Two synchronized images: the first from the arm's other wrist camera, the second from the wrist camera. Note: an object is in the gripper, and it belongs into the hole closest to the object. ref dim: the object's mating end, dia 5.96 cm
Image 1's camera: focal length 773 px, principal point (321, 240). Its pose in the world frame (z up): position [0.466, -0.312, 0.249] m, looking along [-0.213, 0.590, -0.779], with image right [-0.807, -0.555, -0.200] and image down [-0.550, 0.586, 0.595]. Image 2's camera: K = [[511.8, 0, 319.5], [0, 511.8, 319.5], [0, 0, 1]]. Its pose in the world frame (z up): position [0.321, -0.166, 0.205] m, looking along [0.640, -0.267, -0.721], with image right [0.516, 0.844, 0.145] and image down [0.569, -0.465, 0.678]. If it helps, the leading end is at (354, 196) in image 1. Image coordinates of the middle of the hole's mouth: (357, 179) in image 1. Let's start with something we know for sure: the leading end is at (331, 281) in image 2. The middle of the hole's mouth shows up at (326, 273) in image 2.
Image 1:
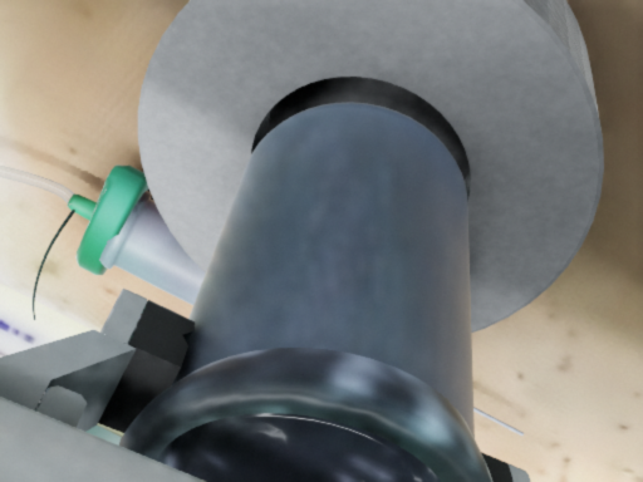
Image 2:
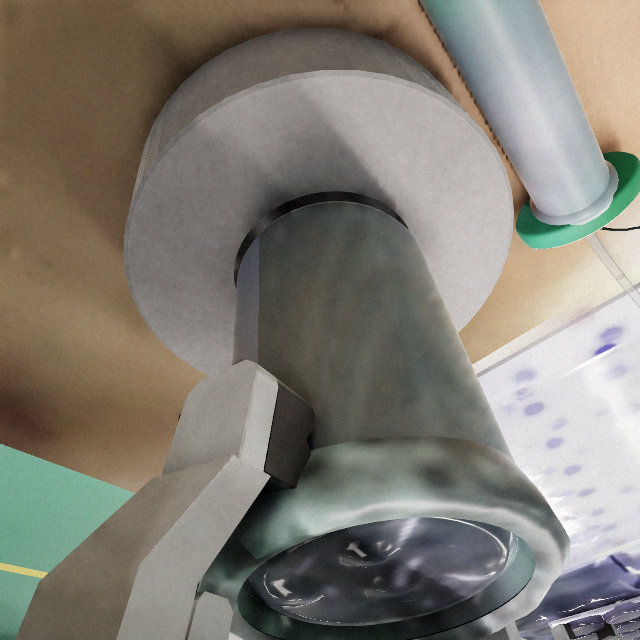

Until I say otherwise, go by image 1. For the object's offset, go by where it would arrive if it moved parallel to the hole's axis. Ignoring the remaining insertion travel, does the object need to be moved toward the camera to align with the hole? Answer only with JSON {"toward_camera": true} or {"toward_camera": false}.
{"toward_camera": true}

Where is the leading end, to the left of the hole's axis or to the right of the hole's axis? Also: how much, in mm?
0 mm

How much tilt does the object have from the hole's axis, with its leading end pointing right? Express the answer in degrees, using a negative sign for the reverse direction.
-4

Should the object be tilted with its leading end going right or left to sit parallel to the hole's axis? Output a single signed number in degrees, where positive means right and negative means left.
+4

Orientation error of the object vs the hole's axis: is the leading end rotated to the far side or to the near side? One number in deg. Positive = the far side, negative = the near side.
0
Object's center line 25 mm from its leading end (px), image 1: (344, 255)
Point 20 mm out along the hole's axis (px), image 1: (344, 221)
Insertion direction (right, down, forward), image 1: [0.20, -0.59, 0.78]
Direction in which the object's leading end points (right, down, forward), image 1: [0.13, -0.62, 0.77]
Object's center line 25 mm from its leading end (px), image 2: (340, 333)
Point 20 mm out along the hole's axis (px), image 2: (336, 314)
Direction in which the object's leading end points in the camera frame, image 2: [-0.09, -0.65, 0.76]
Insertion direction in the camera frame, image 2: [-0.15, -0.68, 0.72]
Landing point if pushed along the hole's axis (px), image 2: (328, 270)
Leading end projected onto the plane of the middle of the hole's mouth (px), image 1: (358, 184)
